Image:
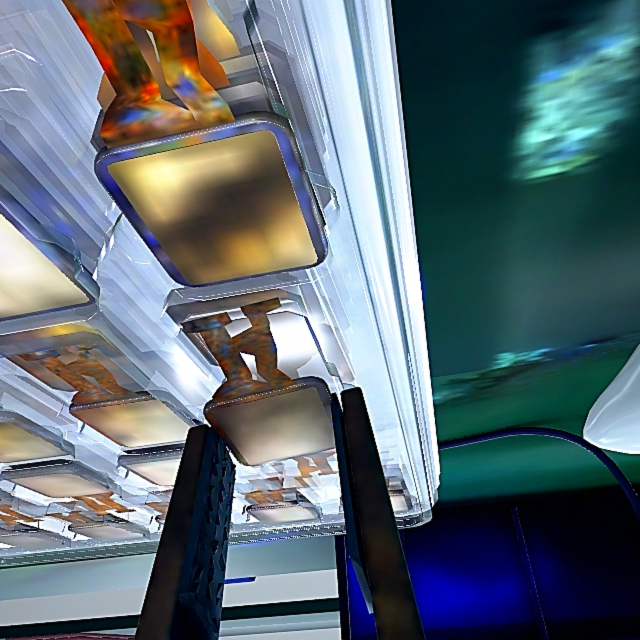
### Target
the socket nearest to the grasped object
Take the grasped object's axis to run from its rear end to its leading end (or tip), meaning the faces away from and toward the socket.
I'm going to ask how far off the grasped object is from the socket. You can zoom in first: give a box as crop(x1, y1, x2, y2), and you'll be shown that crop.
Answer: crop(110, 180, 430, 500)
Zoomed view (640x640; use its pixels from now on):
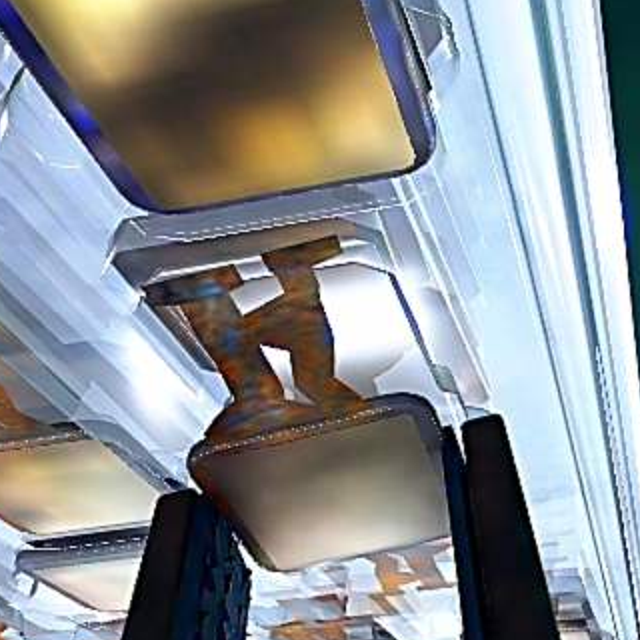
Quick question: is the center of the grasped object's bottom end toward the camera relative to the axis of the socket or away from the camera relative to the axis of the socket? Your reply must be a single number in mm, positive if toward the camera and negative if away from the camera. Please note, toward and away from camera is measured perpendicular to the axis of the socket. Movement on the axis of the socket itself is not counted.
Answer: -4.9
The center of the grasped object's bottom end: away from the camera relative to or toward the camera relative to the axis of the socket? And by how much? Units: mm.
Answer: away, 4.9 mm
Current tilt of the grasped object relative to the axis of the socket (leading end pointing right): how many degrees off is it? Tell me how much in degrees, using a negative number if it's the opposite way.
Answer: -4
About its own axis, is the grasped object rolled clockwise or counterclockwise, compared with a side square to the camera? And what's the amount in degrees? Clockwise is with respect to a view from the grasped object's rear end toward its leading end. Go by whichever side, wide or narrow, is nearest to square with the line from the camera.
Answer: counterclockwise, 13°
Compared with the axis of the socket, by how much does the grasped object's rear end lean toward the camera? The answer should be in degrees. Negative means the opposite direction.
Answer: 9
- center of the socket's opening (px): [336, 415]
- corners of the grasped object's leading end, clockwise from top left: [173, 442], [426, 382], [476, 517], [266, 565]
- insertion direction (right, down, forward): [-0.06, -0.84, 0.53]
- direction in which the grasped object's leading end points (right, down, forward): [-0.13, -0.74, 0.66]
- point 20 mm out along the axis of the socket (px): [339, 550]
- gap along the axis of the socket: 8.5 mm
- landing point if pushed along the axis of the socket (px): [337, 429]
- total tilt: 10°
